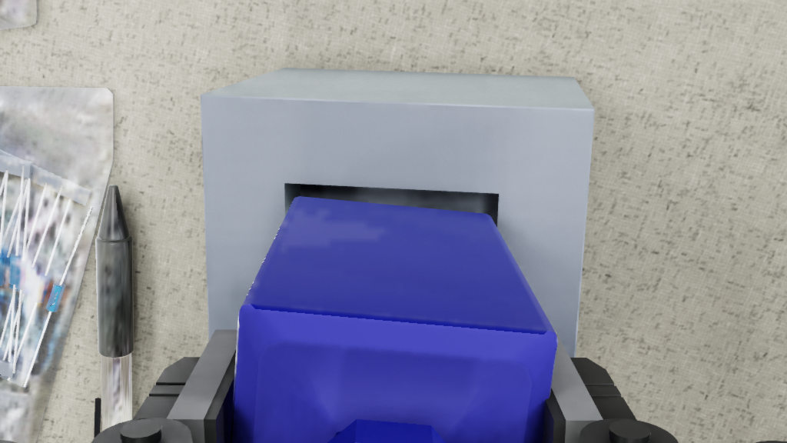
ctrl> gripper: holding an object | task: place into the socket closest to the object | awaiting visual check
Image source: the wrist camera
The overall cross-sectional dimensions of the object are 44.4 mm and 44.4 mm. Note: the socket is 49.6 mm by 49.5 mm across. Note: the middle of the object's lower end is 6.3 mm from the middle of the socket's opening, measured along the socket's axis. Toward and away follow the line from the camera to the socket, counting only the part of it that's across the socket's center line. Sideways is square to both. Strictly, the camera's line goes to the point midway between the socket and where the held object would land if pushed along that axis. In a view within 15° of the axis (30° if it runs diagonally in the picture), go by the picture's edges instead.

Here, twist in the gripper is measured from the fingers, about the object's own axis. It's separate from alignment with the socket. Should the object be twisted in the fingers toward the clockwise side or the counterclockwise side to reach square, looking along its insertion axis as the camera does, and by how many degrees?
the counterclockwise side, 5 degrees
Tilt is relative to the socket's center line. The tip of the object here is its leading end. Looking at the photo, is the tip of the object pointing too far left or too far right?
It's pointing too far left.
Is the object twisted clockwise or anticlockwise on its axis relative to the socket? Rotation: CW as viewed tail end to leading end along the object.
clockwise
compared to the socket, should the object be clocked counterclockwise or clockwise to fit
counterclockwise
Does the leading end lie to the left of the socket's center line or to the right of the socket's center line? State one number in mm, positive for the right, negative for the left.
-0.2
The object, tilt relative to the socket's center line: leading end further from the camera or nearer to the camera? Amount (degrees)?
further, 5 deg
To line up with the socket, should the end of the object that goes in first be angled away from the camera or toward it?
toward
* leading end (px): (383, 299)
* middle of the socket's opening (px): (388, 290)
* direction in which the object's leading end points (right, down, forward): [-0.01, -0.22, 0.98]
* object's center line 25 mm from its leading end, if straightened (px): (365, 340)
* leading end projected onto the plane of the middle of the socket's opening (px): (387, 290)
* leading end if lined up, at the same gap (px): (384, 299)
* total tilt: 8 deg
